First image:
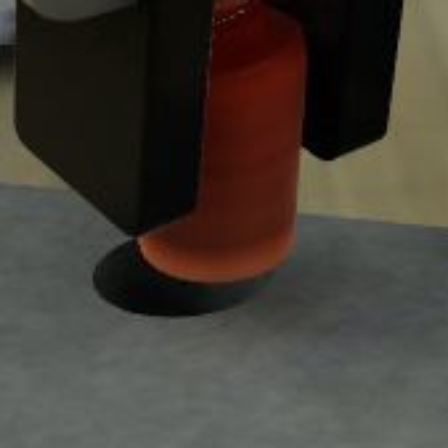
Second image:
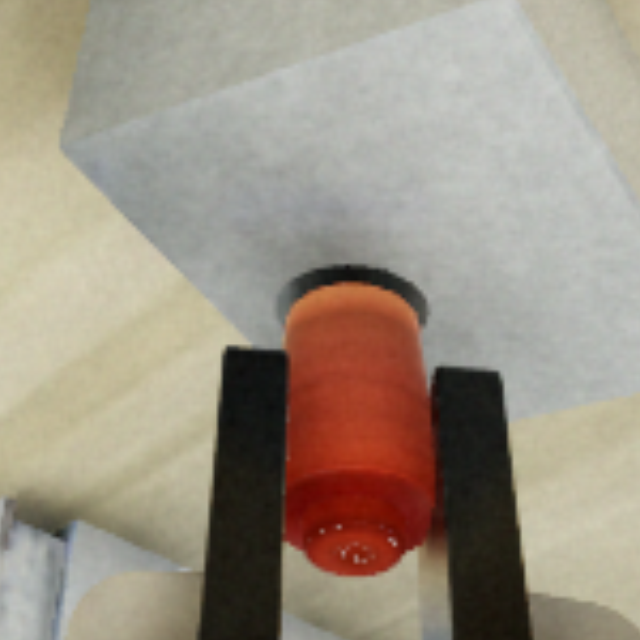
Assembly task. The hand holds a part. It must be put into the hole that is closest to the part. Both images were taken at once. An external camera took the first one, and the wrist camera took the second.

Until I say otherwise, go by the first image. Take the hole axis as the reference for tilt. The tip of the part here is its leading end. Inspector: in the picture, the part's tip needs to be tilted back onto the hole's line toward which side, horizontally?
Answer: Right
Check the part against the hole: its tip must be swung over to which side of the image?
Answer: Right
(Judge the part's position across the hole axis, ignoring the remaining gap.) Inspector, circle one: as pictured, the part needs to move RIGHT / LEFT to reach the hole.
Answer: Left
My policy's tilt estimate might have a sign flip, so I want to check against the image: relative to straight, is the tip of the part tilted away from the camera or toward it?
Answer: The tip is tilted away from the camera.
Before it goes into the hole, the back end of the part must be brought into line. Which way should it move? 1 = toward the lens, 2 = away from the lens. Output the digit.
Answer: 2
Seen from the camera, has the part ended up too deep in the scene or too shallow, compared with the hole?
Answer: Too shallow
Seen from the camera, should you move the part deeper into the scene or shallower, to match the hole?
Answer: Deeper
